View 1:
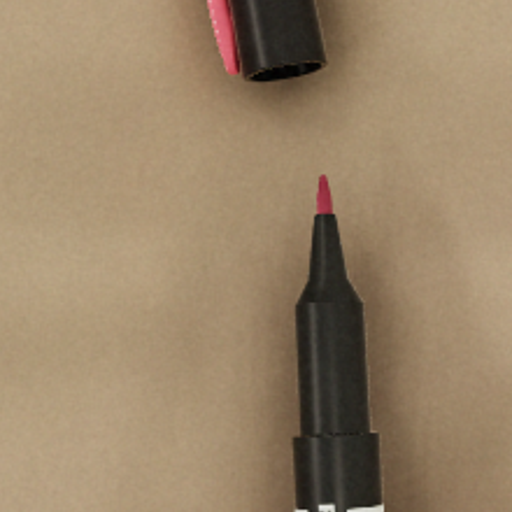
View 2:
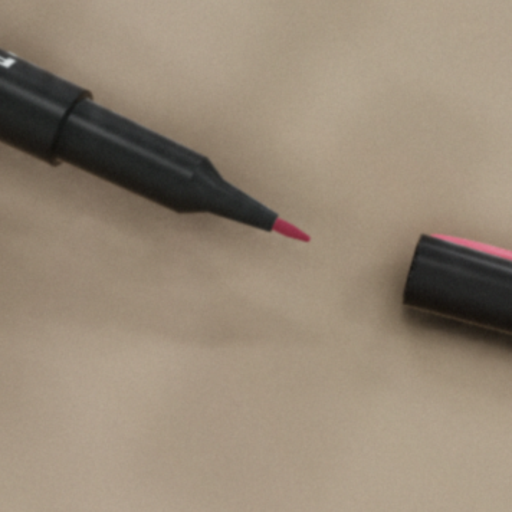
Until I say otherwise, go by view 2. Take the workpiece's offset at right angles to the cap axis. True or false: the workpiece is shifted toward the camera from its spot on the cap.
True
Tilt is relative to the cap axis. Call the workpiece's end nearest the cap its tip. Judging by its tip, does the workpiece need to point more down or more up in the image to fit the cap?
up
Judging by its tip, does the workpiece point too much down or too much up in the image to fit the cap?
down
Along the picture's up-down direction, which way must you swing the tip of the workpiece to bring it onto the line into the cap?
Upward
